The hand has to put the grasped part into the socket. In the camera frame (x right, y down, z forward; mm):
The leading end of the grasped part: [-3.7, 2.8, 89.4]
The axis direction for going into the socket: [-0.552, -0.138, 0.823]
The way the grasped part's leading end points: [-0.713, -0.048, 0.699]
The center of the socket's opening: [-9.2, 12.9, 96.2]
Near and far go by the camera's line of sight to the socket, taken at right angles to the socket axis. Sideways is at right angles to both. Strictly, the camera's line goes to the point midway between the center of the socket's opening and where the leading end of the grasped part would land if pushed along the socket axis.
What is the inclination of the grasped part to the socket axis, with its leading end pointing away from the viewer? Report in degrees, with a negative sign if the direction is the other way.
-9

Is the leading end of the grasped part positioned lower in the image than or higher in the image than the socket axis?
higher

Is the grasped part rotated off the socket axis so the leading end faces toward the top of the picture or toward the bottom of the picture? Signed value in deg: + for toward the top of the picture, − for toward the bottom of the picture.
-9
